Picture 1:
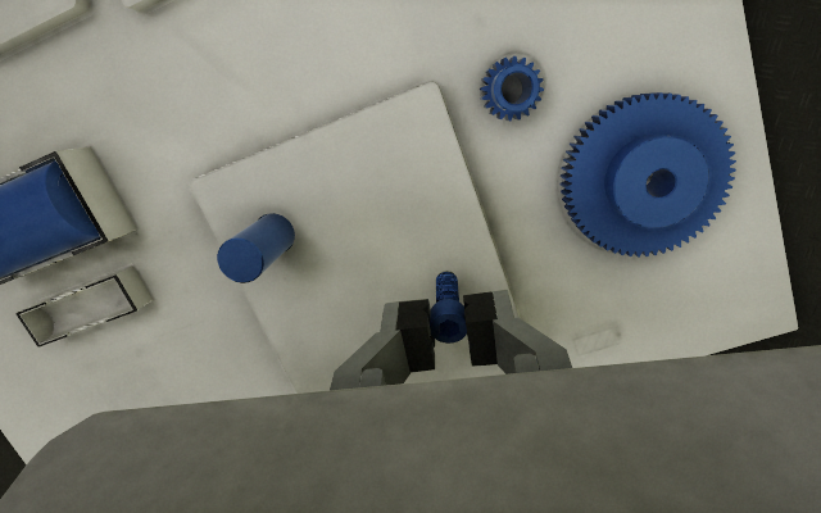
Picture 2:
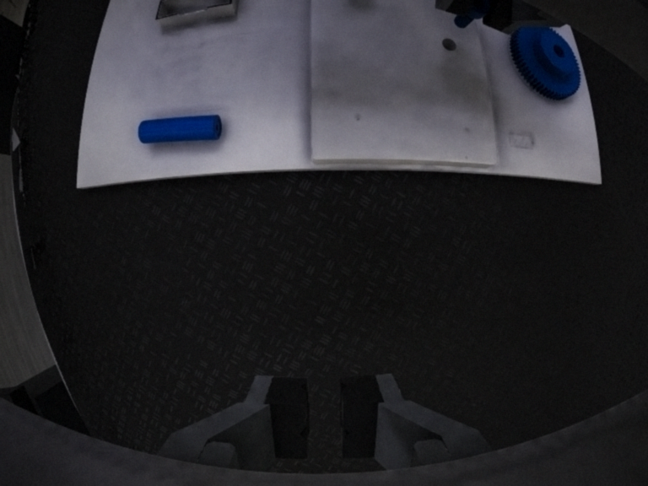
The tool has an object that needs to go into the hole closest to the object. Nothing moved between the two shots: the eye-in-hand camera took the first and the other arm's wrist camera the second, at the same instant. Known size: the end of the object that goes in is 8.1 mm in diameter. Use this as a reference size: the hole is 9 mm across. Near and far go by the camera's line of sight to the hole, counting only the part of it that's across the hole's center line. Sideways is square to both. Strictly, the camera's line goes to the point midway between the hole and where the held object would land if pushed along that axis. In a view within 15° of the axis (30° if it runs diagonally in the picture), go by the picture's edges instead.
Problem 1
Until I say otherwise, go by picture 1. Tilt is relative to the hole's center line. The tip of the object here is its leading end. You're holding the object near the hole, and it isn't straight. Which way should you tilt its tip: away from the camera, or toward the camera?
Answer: away

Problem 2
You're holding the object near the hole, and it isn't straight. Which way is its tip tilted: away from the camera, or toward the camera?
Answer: toward

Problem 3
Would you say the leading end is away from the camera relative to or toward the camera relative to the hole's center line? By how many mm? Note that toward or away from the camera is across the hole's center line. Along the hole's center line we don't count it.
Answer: toward, 7.0 mm

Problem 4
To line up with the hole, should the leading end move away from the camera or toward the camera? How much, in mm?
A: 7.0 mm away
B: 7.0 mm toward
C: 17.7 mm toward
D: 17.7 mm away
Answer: A

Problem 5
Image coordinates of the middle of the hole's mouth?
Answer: (446, 281)

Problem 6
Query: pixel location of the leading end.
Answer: (446, 280)

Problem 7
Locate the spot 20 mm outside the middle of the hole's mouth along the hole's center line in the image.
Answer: (447, 300)

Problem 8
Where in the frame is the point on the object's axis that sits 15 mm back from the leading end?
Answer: (447, 304)

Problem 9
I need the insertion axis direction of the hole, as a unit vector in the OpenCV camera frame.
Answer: [0.06, -0.31, 0.95]

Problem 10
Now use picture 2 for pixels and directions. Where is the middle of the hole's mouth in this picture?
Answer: (449, 44)

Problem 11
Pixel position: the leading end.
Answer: (460, 22)

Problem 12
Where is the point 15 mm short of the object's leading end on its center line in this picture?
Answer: (470, 12)

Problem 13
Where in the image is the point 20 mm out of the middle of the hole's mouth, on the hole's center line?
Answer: (461, 27)

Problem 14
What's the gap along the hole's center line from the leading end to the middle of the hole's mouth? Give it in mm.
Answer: 16.5 mm

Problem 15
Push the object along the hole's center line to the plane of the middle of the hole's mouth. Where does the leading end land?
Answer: (450, 36)

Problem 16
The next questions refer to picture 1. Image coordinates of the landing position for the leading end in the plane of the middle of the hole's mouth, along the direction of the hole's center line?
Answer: (446, 265)
